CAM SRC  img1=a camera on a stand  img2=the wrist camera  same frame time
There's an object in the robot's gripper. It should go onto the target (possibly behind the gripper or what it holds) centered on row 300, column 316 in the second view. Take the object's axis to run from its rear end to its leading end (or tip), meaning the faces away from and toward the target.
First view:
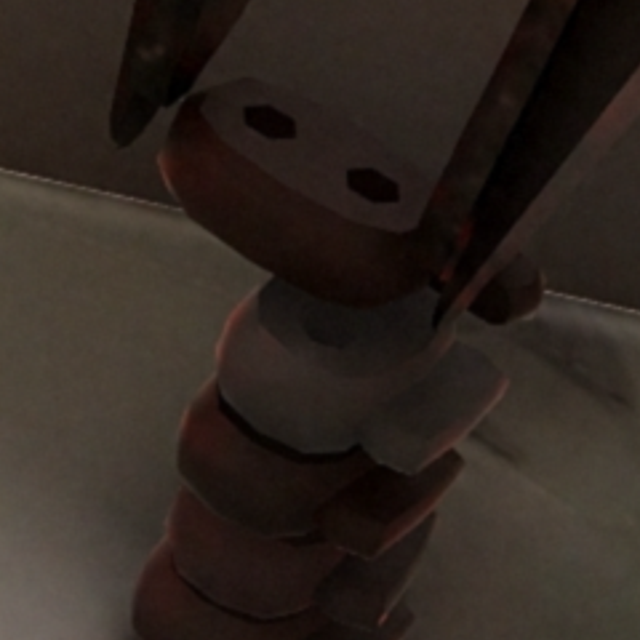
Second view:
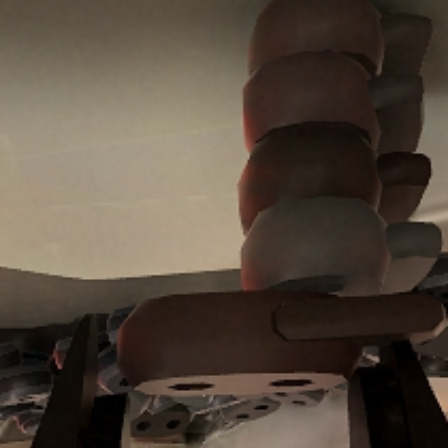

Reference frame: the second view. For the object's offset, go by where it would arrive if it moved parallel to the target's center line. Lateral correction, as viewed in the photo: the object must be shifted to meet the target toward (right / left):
Right
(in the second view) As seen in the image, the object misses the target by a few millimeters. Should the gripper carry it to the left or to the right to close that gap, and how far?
To the right, 7.3 mm
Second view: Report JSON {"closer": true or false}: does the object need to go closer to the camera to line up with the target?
{"closer": false}
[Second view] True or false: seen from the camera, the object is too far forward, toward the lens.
True
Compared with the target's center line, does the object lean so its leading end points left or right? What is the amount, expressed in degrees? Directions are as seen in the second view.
Right, 1°
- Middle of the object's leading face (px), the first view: (288, 231)
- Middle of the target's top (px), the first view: (355, 305)
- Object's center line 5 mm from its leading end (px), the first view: (311, 177)
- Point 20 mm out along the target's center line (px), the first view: (458, 90)
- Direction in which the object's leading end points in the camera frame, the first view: [-0.30, 0.78, 0.55]
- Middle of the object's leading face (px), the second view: (239, 306)
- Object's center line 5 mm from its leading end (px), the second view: (240, 360)
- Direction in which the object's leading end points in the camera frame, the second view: [-0.05, -0.93, 0.36]
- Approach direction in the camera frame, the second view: [-0.07, -0.93, 0.36]
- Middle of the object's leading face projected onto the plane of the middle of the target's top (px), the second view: (238, 299)
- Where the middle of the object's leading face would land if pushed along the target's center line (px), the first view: (284, 237)
